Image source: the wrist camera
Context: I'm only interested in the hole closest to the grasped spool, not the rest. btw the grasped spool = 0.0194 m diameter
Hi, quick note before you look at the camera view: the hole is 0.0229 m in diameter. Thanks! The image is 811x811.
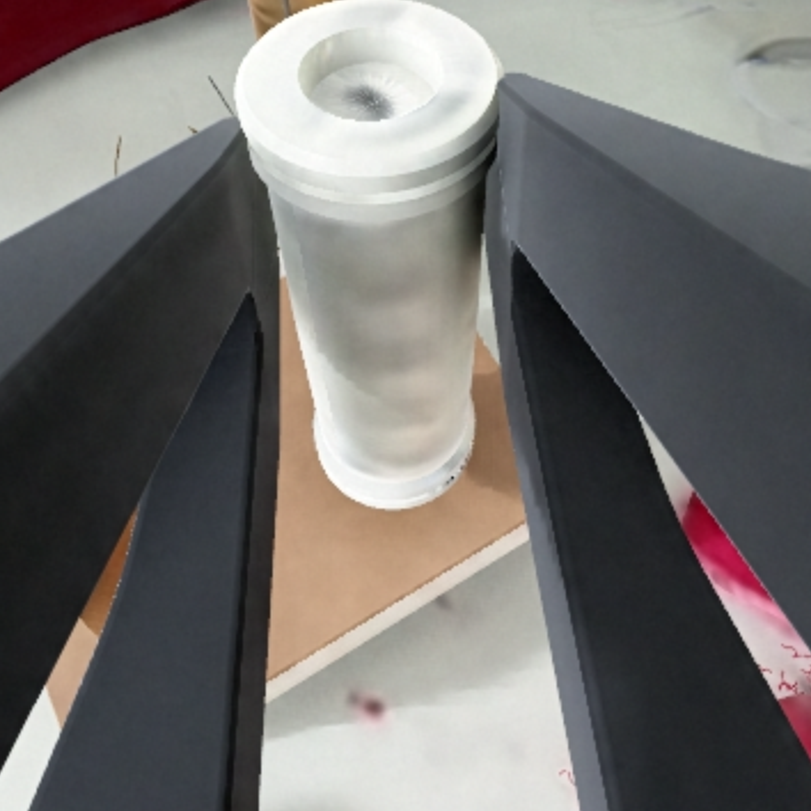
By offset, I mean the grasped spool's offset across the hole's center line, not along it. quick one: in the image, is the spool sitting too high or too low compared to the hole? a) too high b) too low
b
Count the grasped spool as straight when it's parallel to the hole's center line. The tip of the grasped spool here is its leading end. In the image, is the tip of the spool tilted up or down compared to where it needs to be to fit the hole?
down
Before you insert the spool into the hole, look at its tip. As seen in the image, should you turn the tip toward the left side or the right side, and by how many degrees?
The left side, 2 degrees
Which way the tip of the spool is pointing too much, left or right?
It points too much to the right.
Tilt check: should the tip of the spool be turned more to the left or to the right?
left
